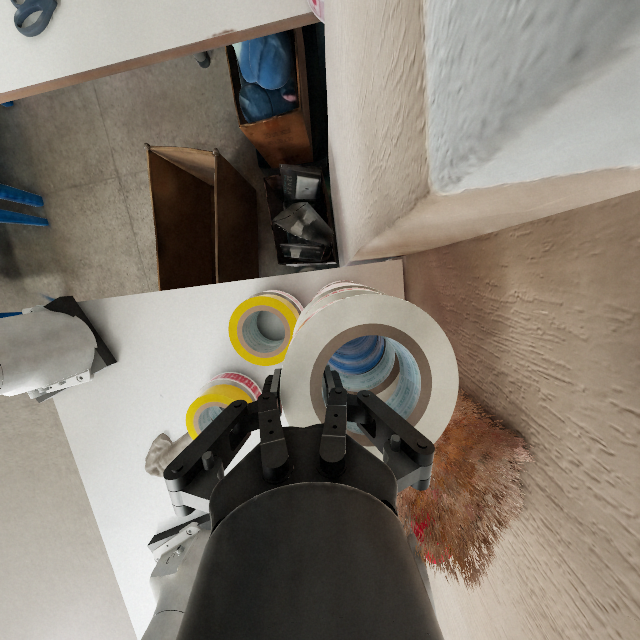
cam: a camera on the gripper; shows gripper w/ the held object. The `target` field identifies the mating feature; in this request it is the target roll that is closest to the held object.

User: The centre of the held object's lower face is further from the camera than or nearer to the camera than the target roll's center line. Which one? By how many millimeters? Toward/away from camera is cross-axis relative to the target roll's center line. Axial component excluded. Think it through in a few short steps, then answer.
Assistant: Leading end at (359, 371), target roll at (356, 356)
Gap along the axis ≈ 28.7 mm
Pushed straight on, it lands at (356, 360)
Its miss has a component of 3.8 px further from the camera
Scale that way ≈ 0.91 px/mm
Offset = 3.8 / 0.91 = 4.2 mm
Answer: 4.2 mm further

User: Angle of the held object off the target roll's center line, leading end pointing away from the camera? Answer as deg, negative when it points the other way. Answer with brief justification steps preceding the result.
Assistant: Leading end at (359, 371)
30 mm back along its center line: (368, 381)
If it were straight, that would be at (363, 386)
The difference has a component of 3.2 px nearer to the camera
At about 1.16 px/mm, that's 3.2 / 1.16 = 2.8 mm
Its tail end leans asin(2.8 / 30) = 5° that way, so its leading end points further from the camera
Answer: 5

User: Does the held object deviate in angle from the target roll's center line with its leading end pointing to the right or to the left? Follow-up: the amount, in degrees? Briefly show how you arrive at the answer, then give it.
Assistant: Leading end at (359, 371)
30 mm back along its center line: (368, 381)
If it were straight, that would be at (363, 386)
The difference has a component of 5.9 px to the right
At about 1.24 px/mm, that's 5.9 / 1.24 = 4.8 mm
Its tail end leans asin(4.8 / 30) = 9° that way, so its leading end points to the left
Answer: 9° left

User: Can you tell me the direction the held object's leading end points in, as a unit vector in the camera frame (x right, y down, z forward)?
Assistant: [-0.07, -0.05, 1.00]

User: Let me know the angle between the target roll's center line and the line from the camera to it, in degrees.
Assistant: 20
